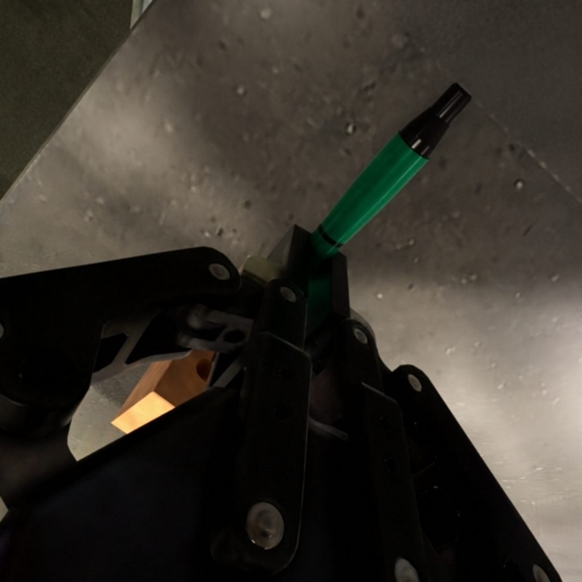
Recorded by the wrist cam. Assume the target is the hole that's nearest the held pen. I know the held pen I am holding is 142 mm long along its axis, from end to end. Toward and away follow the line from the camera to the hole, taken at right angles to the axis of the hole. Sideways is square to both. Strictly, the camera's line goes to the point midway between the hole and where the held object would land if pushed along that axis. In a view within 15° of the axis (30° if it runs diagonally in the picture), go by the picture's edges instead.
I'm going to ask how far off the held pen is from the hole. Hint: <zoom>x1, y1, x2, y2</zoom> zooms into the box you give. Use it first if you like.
<zoom>150, 320, 250, 420</zoom>
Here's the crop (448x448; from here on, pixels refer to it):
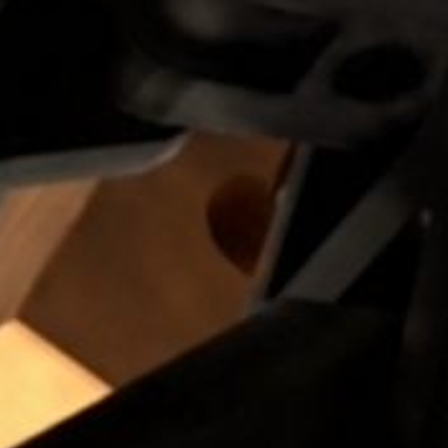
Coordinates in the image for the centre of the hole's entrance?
[253, 225]
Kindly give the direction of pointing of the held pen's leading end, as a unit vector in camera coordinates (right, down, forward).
[-0.55, 0.59, 0.59]
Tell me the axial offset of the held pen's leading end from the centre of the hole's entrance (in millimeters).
2.5
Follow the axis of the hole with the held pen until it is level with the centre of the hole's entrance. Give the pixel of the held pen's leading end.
[268, 209]
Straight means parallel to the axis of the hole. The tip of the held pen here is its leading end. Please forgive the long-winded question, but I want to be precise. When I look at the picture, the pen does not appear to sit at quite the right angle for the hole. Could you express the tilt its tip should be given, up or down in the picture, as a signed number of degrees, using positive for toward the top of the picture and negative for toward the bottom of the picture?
+8.0°
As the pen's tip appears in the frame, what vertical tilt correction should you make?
Tip tilted up
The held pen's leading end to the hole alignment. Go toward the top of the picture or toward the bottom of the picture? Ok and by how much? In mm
0.4 mm down
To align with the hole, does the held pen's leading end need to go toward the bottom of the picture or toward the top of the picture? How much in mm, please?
0.4 mm down
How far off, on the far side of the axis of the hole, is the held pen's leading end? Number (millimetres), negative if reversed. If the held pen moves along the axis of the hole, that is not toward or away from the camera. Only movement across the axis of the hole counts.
2.9
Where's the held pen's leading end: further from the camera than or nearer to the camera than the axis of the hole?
further
